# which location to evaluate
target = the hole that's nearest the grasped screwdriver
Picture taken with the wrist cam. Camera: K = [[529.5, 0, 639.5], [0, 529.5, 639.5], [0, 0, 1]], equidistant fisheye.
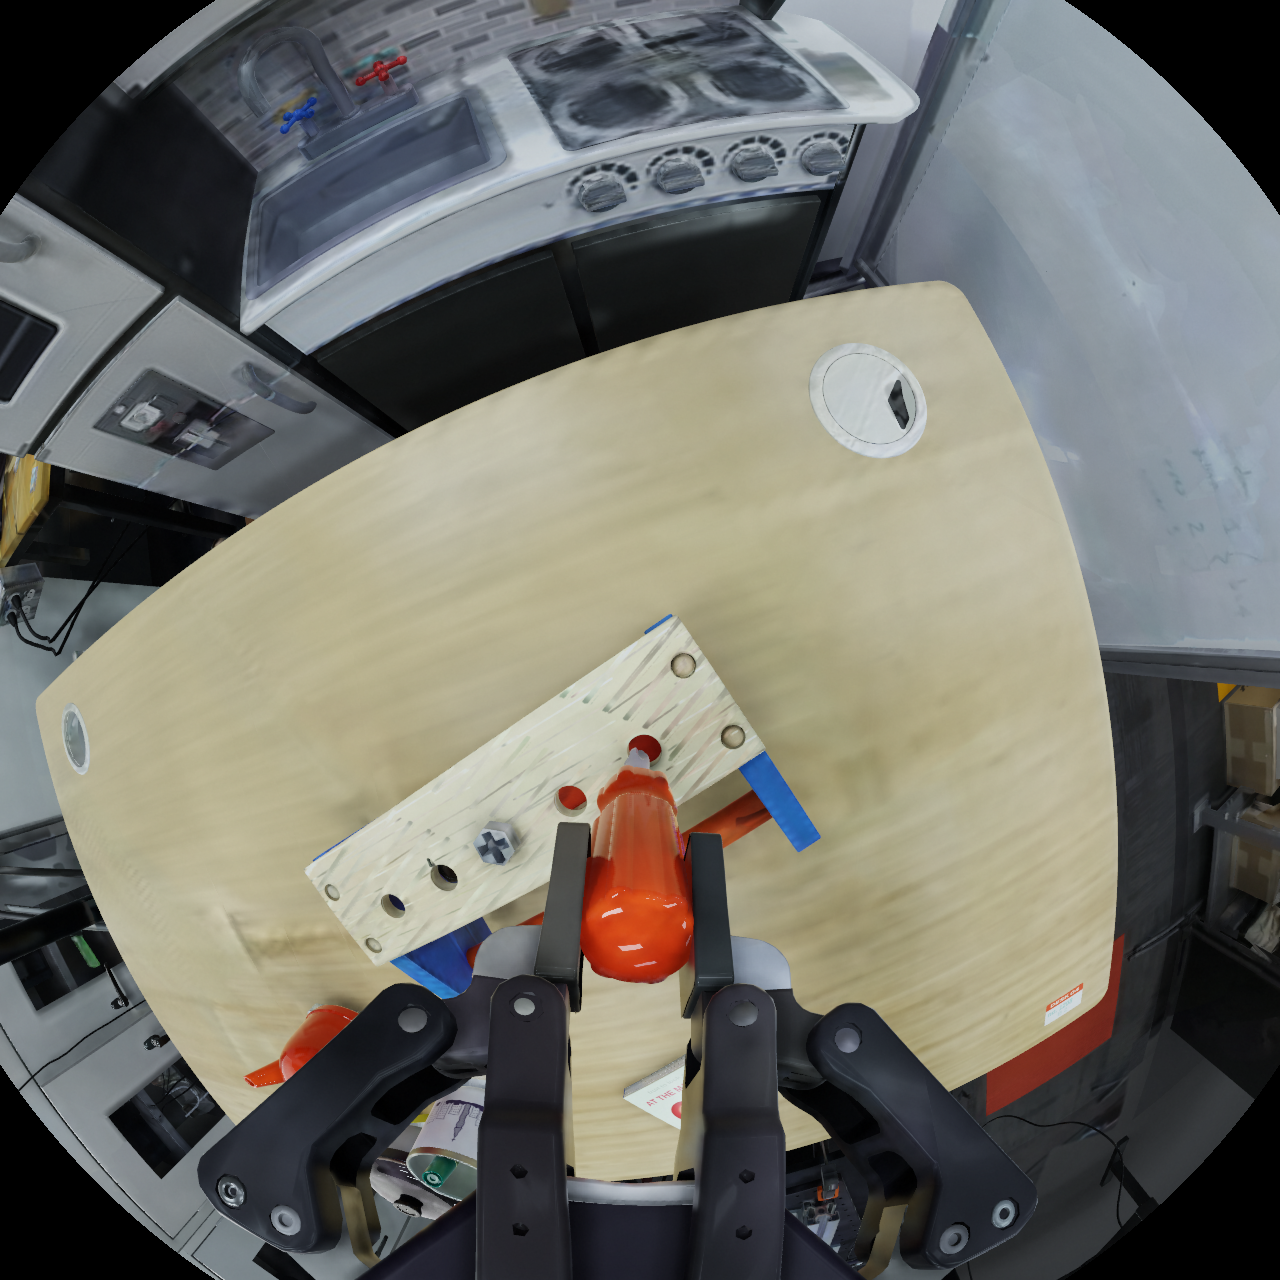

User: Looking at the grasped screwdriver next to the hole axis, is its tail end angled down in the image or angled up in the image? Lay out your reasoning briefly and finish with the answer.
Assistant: Leading end at (636, 752)
50 mm back along its center line: (637, 794)
If it were straight, that would be at (626, 787)
The difference has a component of 6.7 px down in the image
At about 2.82 px/mm, that's 6.7 / 2.82 = 2.4 mm
Its tail end leans asin(2.4 / 50) = 3° that way, so its leading end points up in the image
Final answer: down
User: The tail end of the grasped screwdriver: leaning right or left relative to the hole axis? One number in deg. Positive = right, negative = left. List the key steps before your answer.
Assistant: Leading end at (636, 752)
50 mm back along its center line: (637, 794)
If it were straight, that would be at (626, 787)
The difference has a component of 10.6 px right
At about 2.99 px/mm, that's 10.6 / 2.99 = 3.5 mm
Its tail end leans asin(3.5 / 50) = 4° that way, so its leading end points left
Final answer: +4
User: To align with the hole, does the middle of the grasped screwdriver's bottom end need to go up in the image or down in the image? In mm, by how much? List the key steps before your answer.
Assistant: Leading end at (636, 752), hole at (644, 751)
Gap along the axis ≈ 1.7 mm
Pushed straight in, it lands at (636, 752)
Its miss has a component of 0.7 px down in the image
Scale that way ≈ 2.25 px/mm
Offset = 0.7 / 2.25 = 0.3 mm
Final answer: 0.3 mm up
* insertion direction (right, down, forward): [0.06, -0.02, 1.00]
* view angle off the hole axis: 14°
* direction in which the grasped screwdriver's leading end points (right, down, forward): [-0.01, -0.07, 1.00]
